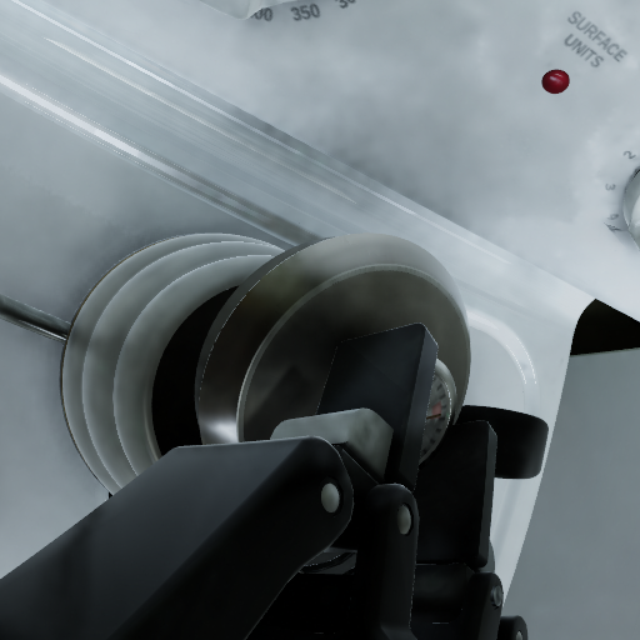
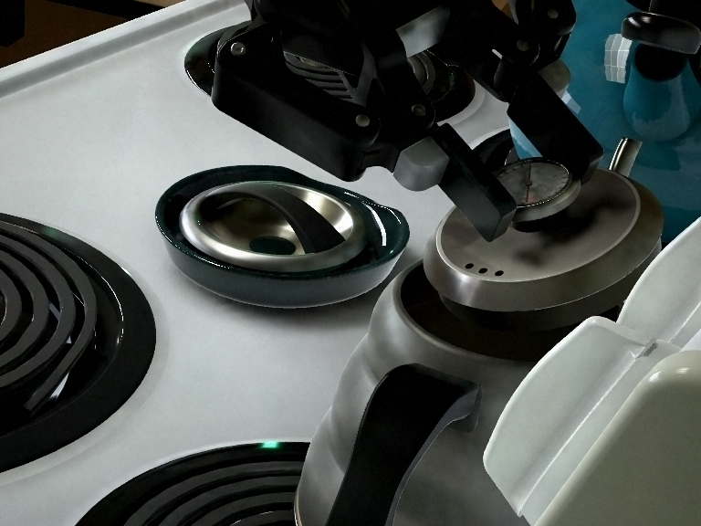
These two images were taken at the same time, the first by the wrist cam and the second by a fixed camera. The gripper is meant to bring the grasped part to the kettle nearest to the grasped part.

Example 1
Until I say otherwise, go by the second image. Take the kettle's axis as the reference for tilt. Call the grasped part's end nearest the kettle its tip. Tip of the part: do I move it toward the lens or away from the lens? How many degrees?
Toward the lens, 9°
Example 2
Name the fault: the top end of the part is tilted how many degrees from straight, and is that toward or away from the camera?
9 degrees toward the camera
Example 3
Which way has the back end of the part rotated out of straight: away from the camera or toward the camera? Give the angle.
Toward the camera, 9°
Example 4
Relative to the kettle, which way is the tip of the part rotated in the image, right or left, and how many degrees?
Right, 20 degrees
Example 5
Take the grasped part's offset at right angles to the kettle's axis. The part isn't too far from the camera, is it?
No, it isn't.
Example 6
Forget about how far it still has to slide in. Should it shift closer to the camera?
No
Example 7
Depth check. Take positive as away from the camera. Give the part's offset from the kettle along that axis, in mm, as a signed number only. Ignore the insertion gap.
-7
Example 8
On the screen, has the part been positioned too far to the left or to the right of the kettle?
It has been positioned too far to the right.
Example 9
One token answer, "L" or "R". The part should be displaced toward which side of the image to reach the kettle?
L
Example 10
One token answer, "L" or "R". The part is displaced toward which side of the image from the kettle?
R
